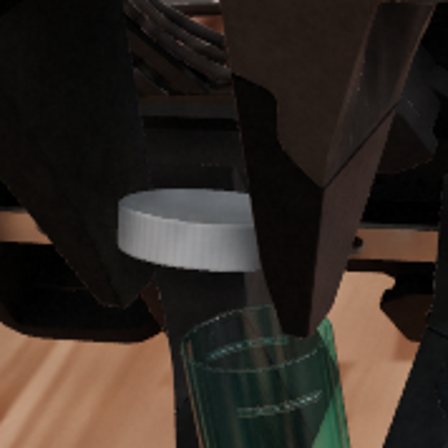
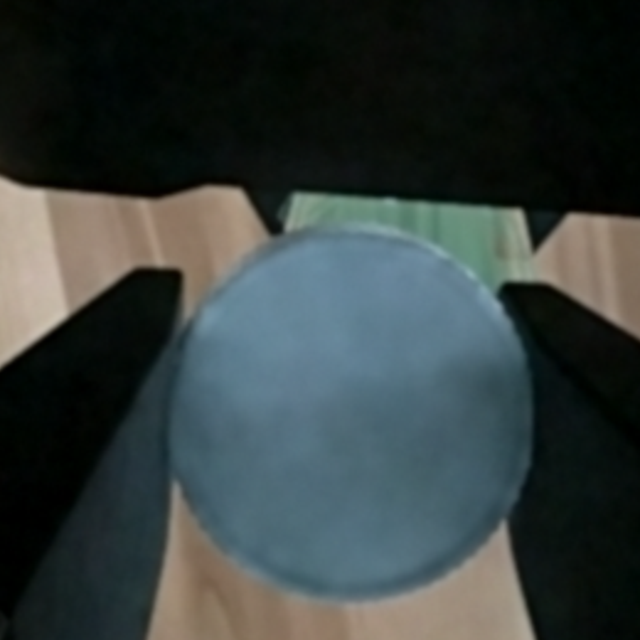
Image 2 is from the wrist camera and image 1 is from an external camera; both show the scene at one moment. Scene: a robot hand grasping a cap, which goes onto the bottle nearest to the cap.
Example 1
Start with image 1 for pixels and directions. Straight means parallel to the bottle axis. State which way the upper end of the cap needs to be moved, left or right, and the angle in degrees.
Left, 11.6 degrees
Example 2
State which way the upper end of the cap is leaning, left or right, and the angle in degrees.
Right, 11.6 degrees
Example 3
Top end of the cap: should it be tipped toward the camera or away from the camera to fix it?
toward
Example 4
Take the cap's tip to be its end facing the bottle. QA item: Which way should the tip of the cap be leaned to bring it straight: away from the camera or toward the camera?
The tip should be leaned 9.9° away from the camera.
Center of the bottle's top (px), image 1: (256, 336)
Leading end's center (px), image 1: (210, 250)
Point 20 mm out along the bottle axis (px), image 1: (235, 211)
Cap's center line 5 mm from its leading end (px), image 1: (212, 217)
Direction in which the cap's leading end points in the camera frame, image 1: [-0.11, 0.94, 0.32]
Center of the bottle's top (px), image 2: (404, 306)
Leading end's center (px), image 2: (345, 395)
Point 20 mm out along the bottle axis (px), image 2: (404, 425)
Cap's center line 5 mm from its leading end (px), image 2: (350, 413)
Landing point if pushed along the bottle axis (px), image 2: (352, 316)
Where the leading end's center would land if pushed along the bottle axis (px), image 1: (226, 337)
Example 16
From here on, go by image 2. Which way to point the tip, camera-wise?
Toward the camera.
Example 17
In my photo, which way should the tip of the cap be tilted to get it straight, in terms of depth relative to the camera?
Toward the camera
